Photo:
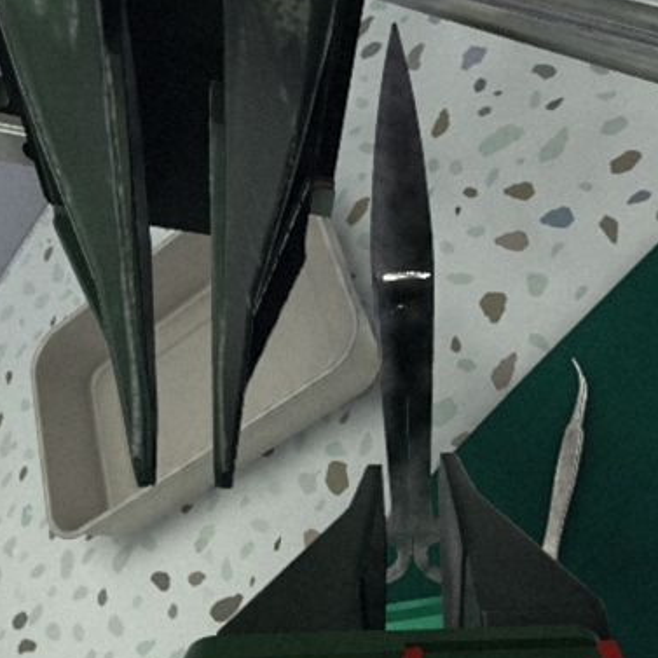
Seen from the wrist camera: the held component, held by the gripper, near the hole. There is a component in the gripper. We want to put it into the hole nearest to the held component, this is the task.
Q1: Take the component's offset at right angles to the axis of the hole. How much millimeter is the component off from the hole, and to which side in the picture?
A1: 4.1 mm to the right
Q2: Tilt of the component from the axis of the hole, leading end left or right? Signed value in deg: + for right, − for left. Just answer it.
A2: -0.8
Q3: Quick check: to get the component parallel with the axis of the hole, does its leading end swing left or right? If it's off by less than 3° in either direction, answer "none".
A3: none
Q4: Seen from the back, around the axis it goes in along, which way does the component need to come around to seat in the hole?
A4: Counterclockwise
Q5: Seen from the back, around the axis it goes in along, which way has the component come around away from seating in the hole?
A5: Clockwise
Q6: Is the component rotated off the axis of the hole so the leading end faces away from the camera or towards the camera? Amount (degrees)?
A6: 6.2° towards
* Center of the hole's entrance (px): (403, 614)
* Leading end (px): (413, 583)
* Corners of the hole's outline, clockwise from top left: (320, 622), (481, 596), (483, 607), (321, 634)
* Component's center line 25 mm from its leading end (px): (411, 530)
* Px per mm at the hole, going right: 2.9
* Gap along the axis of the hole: 21.1 mm
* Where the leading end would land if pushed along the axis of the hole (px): (415, 615)
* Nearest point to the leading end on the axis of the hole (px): (400, 582)
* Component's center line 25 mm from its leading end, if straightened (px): (411, 537)
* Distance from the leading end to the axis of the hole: 4.2 mm
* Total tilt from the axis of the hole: 6.2°
